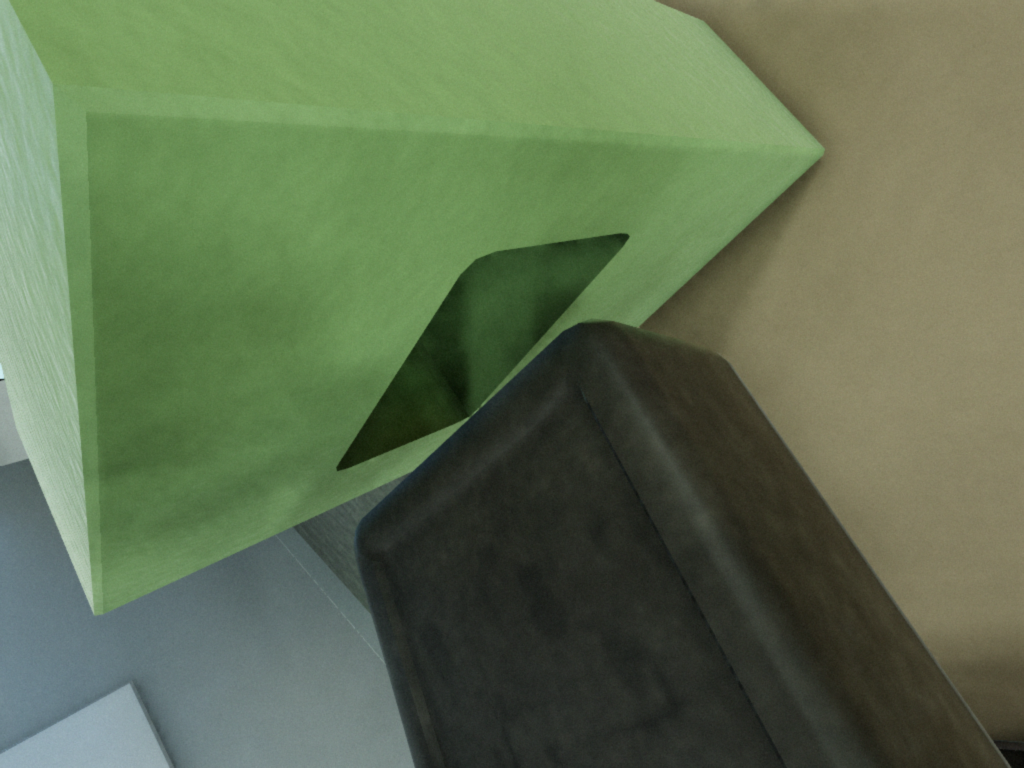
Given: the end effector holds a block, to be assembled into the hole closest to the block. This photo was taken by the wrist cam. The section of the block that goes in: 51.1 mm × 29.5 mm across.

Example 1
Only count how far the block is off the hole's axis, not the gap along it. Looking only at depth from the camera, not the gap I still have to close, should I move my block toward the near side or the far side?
Toward the far side.
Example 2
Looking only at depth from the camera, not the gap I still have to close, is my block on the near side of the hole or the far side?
It's on the near side.
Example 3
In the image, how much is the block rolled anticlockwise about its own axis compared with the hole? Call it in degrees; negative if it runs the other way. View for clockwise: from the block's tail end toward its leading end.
-12
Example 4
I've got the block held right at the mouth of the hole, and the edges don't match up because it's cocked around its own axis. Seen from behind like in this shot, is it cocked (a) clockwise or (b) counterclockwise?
a
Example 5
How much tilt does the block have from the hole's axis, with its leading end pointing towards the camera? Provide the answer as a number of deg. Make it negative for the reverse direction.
-12
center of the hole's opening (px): [470, 363]
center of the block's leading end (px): [521, 434]
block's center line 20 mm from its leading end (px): [586, 574]
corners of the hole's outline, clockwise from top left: [473, 254], [637, 230], [469, 417], [330, 475]
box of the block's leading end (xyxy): [347, 303, 704, 523]
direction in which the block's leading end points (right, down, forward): [-0.39, -0.82, 0.43]
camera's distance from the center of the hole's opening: 8.6 cm
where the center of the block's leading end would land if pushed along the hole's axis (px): [466, 352]
